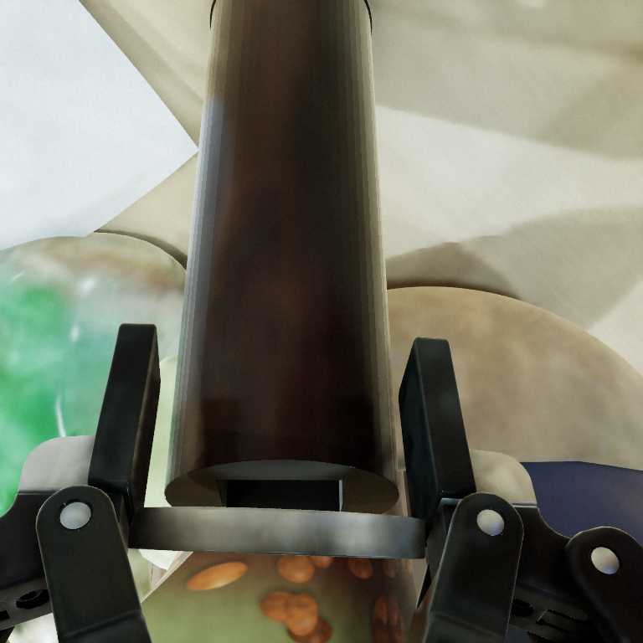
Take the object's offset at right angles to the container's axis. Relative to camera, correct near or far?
Far
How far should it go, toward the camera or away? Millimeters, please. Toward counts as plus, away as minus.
-26.5 mm
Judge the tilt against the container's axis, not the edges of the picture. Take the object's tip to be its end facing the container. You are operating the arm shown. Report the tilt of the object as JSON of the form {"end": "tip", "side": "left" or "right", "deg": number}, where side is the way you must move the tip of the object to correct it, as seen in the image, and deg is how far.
{"end": "tip", "side": "left", "deg": 2}
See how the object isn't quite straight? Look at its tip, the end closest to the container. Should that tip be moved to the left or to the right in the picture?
Left
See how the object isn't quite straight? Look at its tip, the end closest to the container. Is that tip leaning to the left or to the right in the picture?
Right
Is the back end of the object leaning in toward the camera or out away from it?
away
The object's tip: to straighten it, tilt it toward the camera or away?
Away, by 14°.
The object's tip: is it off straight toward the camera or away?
Toward, by 14°.
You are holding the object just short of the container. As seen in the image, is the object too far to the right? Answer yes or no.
No
